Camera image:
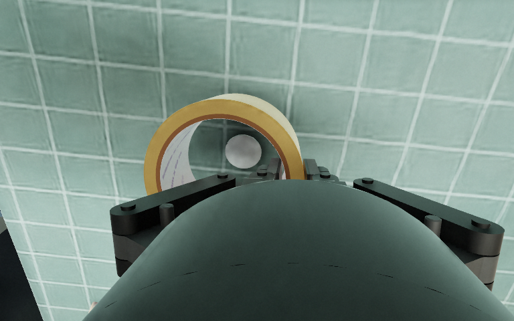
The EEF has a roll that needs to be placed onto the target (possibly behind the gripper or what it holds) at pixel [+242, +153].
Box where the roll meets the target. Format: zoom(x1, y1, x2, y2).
zoom(120, 40, 330, 250)
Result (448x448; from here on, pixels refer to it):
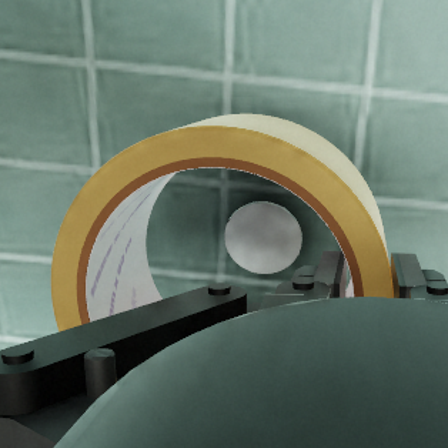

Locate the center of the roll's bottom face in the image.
[248, 251]

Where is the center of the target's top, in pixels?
[262, 242]

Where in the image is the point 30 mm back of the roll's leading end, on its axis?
[233, 276]

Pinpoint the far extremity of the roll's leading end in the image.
[216, 369]

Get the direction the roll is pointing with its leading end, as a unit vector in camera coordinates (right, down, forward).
[0.09, -0.27, 0.96]

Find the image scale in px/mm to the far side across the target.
2.5

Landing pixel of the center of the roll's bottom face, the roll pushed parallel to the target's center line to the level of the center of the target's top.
[252, 237]

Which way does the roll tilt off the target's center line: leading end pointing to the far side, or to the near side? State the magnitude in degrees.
Far side, 9.6°

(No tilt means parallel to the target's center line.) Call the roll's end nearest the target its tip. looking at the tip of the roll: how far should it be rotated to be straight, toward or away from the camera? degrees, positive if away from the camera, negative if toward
-9.6°

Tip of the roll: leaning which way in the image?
Right

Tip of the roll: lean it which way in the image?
Left
